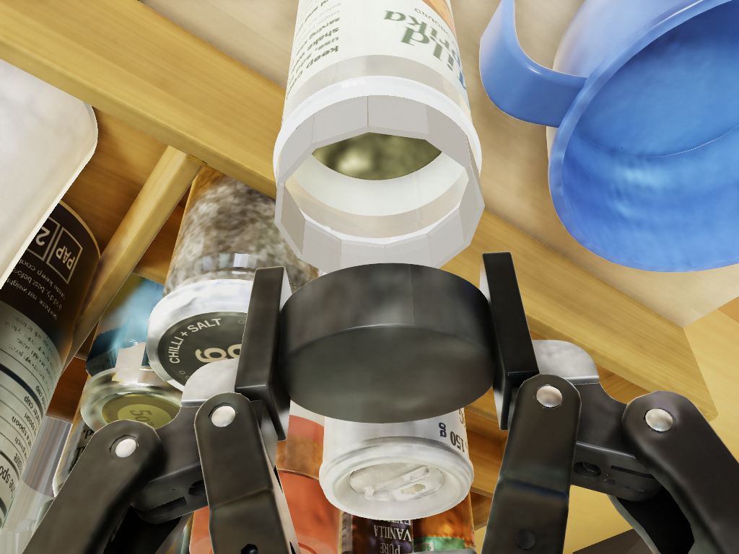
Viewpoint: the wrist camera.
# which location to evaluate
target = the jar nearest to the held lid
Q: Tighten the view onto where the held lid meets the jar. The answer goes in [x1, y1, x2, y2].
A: [130, 0, 580, 450]
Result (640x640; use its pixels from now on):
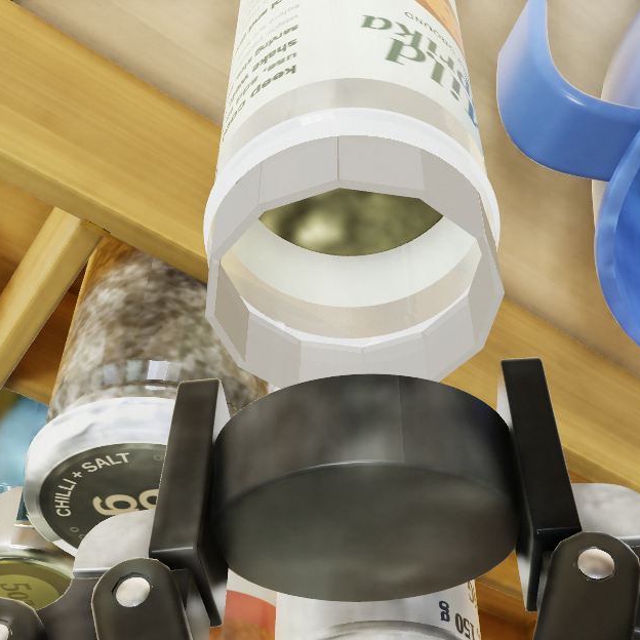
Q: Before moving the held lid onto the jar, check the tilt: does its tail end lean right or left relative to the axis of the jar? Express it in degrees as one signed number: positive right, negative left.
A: +1
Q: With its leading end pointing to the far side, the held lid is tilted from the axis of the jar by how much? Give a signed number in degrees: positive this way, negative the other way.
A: -8
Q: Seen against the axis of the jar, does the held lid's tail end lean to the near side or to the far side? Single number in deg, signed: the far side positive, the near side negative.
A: +8
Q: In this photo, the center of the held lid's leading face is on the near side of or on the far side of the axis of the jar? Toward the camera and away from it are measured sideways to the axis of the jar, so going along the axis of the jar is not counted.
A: Far side
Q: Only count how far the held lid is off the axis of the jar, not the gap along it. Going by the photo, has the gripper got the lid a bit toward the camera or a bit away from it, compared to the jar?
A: A bit away from the camera, 30 mm.
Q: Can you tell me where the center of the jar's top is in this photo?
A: (353, 304)
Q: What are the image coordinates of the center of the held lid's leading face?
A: (363, 460)
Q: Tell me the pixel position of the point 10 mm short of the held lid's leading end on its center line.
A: (365, 513)
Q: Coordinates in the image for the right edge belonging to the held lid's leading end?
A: (514, 455)
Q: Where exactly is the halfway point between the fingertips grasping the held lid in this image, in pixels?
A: (360, 395)
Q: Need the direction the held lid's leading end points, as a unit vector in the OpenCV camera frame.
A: [-0.02, -0.82, 0.57]
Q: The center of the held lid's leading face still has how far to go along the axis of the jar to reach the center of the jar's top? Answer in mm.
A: 6 mm
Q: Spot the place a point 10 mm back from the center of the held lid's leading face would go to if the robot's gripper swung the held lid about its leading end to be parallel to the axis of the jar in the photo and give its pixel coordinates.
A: (364, 508)
